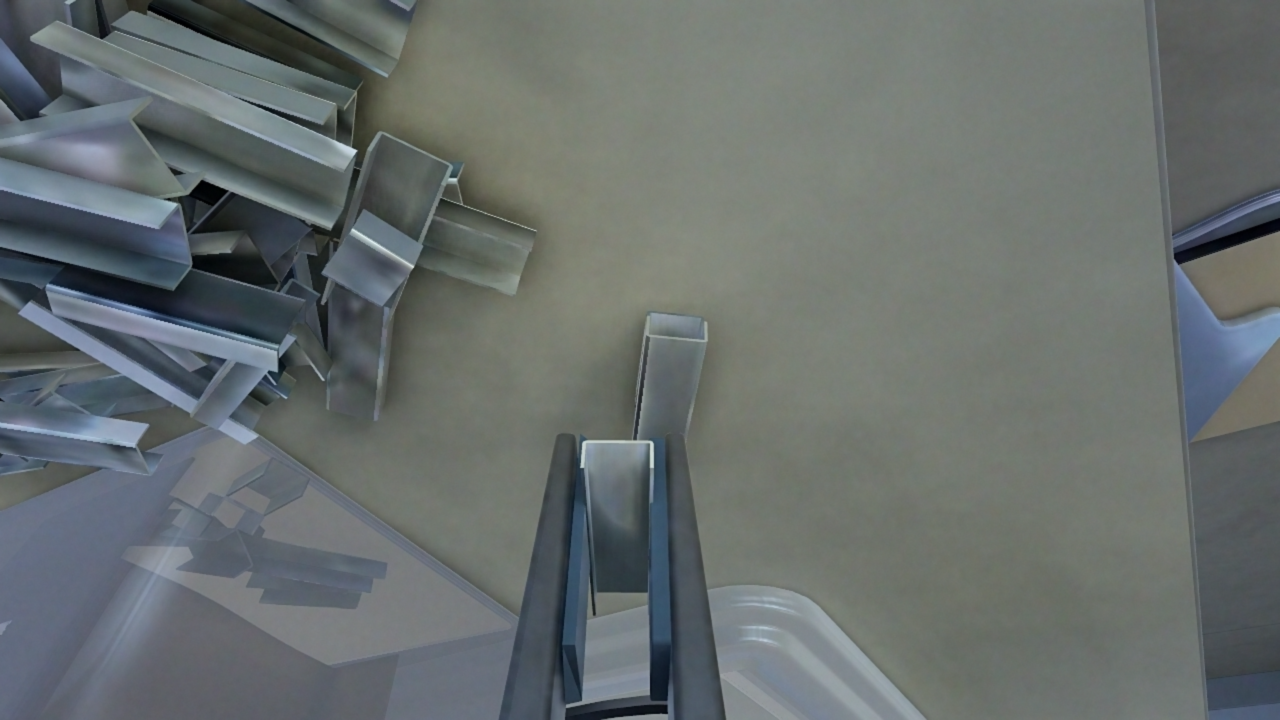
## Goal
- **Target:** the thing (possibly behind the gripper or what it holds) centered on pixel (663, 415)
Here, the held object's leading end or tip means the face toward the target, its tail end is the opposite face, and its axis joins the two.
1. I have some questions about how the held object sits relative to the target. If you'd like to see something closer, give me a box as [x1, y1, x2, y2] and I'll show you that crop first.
[450, 290, 850, 690]
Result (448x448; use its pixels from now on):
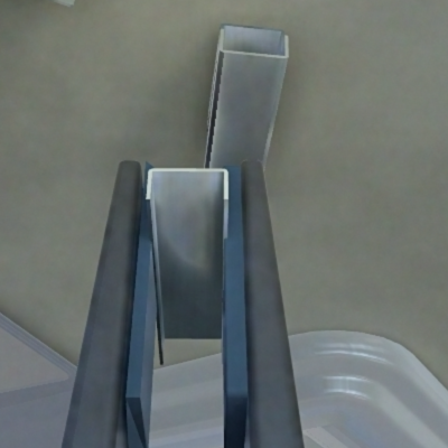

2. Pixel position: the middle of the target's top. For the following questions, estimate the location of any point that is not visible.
x=239, y=141

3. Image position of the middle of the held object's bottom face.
x=190, y=262

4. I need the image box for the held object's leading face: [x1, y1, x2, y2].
[148, 168, 227, 336]

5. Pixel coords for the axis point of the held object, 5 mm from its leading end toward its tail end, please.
x=190, y=286

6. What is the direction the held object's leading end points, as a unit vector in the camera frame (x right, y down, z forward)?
[0.00, -0.67, 0.74]

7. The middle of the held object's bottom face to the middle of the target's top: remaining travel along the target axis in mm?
27.7 mm

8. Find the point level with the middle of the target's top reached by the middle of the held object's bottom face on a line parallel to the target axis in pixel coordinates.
x=201, y=143

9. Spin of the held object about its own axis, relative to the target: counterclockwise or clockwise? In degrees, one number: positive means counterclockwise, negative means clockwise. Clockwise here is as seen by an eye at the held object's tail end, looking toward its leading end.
5

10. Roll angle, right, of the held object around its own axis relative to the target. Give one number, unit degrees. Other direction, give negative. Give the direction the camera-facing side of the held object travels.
-5

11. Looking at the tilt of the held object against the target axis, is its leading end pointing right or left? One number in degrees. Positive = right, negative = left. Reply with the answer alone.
-3

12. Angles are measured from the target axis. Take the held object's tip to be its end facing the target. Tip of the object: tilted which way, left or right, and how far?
3° to the left

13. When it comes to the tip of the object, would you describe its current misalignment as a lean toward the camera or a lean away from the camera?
Away

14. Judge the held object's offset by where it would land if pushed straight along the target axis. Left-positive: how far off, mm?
7.7 mm

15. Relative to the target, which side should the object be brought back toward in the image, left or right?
Right

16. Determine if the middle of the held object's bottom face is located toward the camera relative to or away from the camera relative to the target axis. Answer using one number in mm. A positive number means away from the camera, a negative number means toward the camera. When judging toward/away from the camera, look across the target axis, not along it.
1.6

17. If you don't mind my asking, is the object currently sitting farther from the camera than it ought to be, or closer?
farther
